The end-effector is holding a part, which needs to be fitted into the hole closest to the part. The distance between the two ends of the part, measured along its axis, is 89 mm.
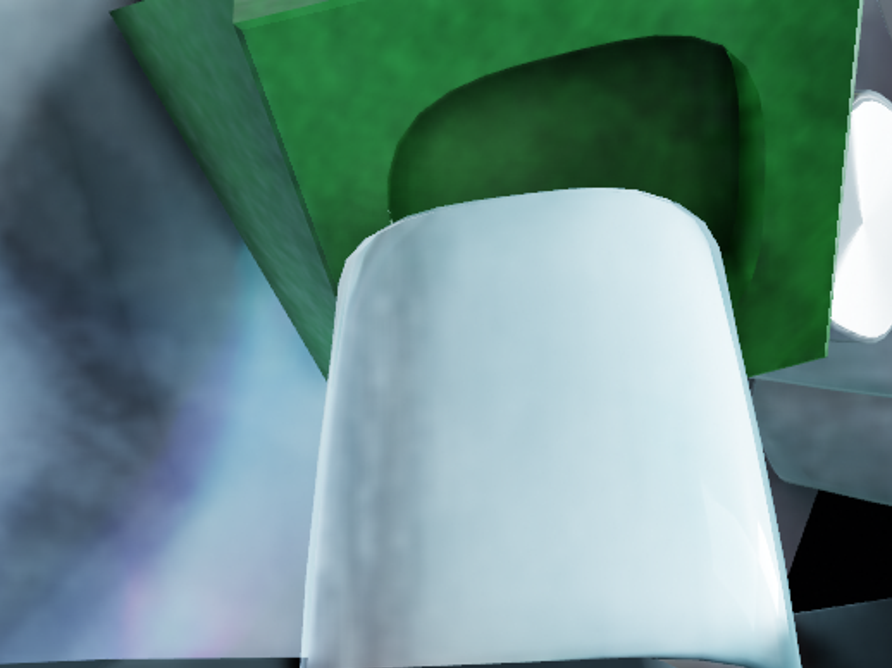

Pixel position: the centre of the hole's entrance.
(586, 232)
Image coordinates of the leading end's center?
(538, 330)
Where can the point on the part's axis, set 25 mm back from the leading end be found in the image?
(543, 425)
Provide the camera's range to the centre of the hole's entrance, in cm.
19.9 cm
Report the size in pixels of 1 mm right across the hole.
4.9
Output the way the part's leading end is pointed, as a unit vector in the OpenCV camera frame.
[-0.03, -0.79, 0.62]
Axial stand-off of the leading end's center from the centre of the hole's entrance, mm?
9.7 mm
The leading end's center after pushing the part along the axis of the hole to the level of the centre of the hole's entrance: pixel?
(528, 302)
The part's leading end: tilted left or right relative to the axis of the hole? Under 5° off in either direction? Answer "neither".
right
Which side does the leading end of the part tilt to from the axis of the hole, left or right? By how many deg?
12° right
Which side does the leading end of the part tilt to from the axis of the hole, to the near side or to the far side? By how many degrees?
5° to the near side
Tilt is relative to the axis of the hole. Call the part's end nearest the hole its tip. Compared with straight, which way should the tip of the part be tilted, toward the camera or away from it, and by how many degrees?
Away from the camera, 5°
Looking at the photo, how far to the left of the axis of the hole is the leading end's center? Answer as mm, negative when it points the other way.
16.8
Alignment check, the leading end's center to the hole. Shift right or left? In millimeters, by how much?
16.8 mm right
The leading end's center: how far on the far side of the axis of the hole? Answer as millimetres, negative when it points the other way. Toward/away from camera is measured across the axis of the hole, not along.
11.1
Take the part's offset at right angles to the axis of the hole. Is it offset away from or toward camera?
Away
